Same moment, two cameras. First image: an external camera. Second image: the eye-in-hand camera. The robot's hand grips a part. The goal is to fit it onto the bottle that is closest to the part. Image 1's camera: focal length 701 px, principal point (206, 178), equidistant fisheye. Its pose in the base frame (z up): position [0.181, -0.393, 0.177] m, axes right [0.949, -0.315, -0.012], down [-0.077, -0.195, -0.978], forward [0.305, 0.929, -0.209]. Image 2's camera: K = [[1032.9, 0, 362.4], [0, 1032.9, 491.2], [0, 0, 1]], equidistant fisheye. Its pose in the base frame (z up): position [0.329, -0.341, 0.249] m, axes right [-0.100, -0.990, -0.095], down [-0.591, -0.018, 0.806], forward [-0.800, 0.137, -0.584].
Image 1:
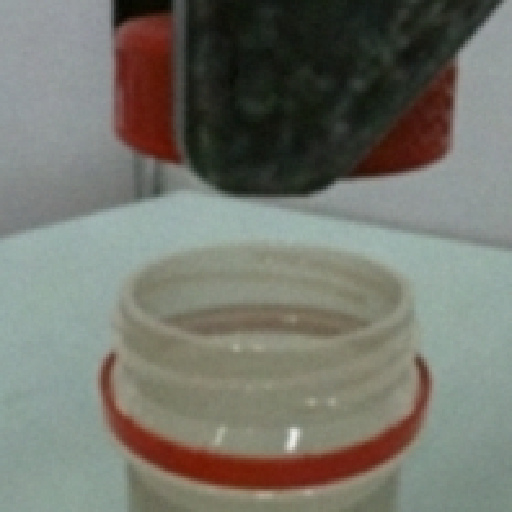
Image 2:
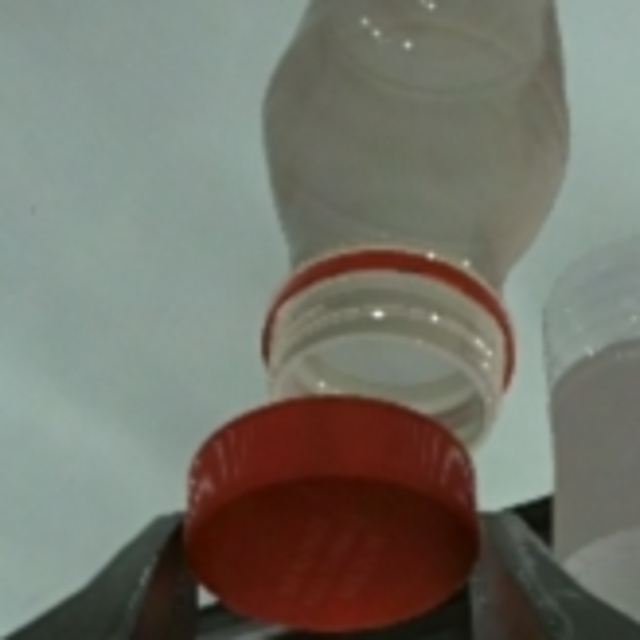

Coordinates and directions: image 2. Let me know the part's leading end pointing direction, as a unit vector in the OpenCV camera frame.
[-0.03, -0.81, 0.59]
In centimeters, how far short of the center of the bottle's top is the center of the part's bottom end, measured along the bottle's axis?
1.75 cm
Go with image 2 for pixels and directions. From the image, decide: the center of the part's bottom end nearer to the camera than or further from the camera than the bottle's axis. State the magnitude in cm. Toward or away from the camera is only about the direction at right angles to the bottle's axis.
nearer, 0.31 cm
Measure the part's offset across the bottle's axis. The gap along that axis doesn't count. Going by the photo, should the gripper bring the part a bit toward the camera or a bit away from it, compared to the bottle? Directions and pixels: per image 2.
A bit away from the camera, 3.1 mm.
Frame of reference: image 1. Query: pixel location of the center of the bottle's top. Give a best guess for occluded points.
(267, 284)
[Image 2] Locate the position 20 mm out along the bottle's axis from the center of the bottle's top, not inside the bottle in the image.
(369, 522)
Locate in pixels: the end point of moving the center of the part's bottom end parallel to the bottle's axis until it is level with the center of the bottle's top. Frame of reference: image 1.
(281, 266)
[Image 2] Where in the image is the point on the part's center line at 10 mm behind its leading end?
(332, 551)
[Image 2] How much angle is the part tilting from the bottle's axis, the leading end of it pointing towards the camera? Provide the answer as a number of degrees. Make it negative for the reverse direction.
-1.0
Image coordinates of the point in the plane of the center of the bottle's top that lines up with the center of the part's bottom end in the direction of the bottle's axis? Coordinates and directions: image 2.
(345, 395)
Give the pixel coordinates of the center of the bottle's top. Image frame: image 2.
(381, 413)
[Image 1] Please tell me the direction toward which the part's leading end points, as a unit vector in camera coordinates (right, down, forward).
[-0.02, 0.95, 0.32]
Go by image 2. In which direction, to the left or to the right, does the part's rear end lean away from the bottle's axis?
right
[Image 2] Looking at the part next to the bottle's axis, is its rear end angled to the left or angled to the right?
right
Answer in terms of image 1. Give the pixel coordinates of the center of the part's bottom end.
(282, 126)
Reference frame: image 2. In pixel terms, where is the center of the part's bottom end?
(331, 490)
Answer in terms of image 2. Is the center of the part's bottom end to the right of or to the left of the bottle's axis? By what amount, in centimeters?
left, 0.57 cm
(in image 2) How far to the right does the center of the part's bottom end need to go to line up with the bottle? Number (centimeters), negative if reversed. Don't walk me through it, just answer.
+0.57
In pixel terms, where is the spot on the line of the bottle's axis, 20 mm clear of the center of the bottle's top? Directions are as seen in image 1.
(268, 111)
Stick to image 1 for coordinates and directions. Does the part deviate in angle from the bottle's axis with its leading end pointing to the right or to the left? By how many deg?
left, 2.5°
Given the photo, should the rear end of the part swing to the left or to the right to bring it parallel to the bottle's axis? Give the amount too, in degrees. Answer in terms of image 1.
left, 2.5°
